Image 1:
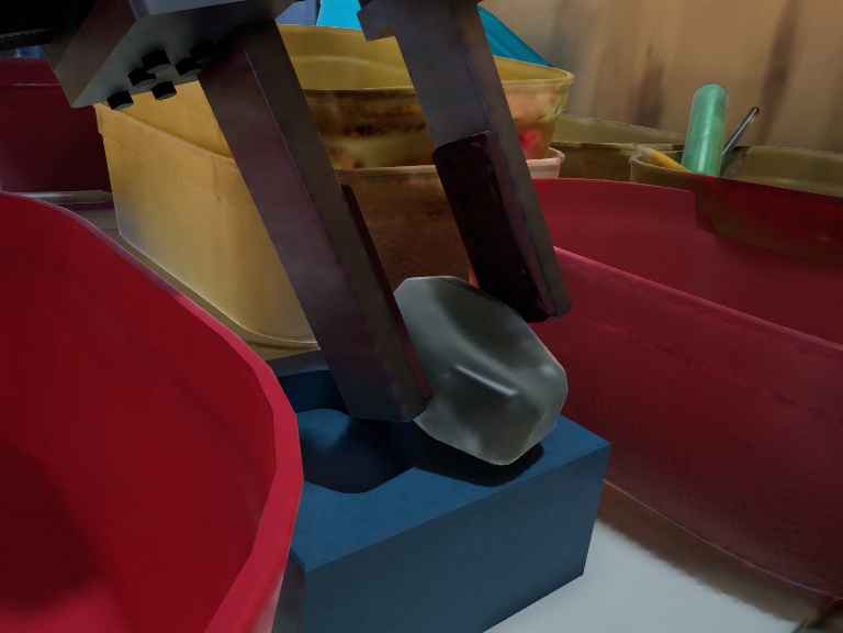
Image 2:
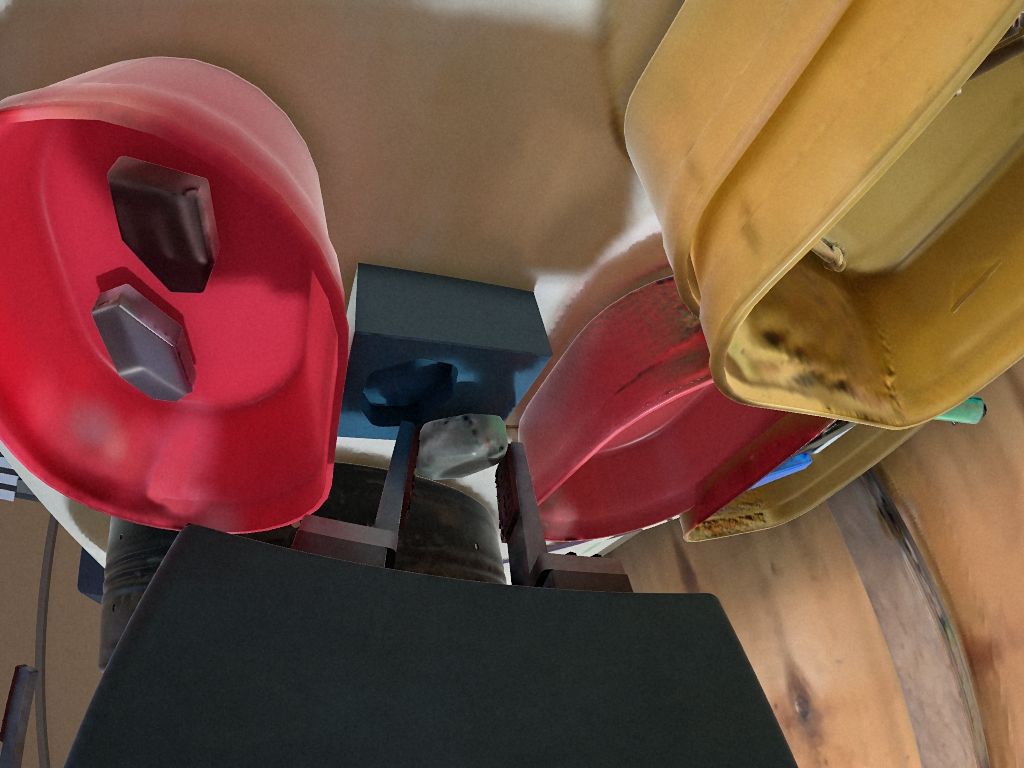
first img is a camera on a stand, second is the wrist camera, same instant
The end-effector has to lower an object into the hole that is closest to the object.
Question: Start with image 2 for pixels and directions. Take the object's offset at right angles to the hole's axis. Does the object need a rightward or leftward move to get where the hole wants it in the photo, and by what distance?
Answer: Leftward, 17.6 mm
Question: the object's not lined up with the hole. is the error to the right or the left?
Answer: to the right
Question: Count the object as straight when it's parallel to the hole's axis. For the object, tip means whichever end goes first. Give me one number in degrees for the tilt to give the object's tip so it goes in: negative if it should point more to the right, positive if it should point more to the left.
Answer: +2°
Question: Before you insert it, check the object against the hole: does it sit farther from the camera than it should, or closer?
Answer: Farther
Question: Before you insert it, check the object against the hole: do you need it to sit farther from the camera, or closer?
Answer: Closer
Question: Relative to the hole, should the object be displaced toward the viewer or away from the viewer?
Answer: Toward the viewer
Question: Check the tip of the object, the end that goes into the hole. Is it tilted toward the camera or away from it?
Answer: Toward the camera
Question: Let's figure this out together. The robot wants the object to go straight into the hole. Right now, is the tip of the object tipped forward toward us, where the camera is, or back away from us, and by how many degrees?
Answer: Forward toward us, 12 degrees.
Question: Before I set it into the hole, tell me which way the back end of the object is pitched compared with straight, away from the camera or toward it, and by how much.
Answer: Away from the camera by 12°
